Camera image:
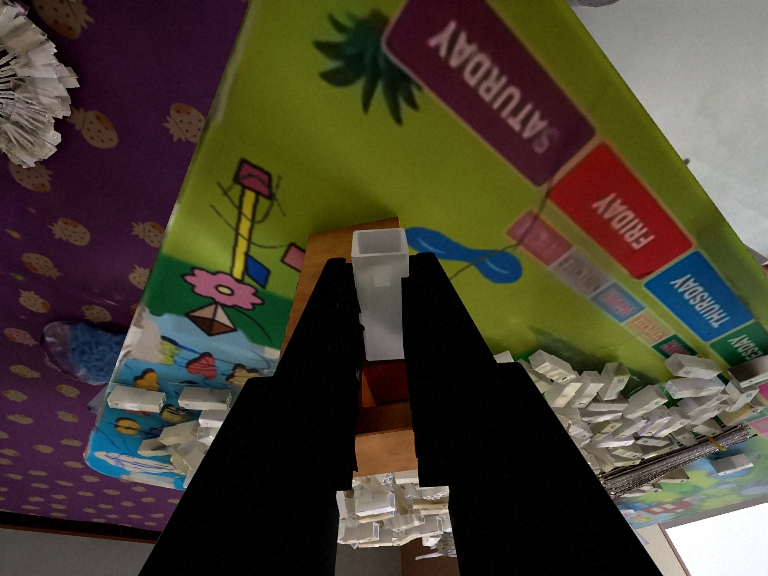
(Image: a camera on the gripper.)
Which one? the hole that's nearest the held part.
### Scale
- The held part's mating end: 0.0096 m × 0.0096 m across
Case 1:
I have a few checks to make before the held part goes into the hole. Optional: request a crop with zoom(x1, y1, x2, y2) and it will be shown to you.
zoom(250, 230, 480, 460)
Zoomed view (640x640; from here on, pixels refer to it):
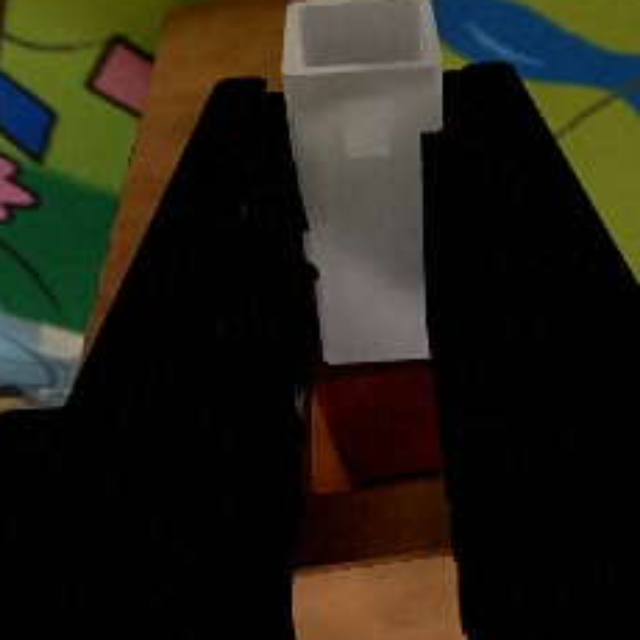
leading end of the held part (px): (378, 318)
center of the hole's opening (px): (374, 426)
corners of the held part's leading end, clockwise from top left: (324, 283), (428, 277), (438, 357), (323, 364)
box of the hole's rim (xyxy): [311, 365, 443, 494]
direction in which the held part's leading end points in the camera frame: [0.05, 0.80, 0.60]
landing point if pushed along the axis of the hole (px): (392, 365)
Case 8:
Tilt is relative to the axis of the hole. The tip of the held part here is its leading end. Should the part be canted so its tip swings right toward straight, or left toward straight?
Right
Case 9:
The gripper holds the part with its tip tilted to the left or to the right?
The tip is tilted to the left.
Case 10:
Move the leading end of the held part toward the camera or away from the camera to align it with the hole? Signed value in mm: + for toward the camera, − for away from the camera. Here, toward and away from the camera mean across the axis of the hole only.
5.2
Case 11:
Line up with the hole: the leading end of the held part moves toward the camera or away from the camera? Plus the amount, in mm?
5.2 mm toward
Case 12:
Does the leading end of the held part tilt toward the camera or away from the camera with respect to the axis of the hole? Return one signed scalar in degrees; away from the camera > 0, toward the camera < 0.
-2
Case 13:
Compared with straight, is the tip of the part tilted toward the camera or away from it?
The tip is tilted 2° toward the camera.
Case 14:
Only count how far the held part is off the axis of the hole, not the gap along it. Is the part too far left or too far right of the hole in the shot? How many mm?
Right, 3.0 mm
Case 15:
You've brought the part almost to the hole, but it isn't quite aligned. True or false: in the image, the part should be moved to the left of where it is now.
True
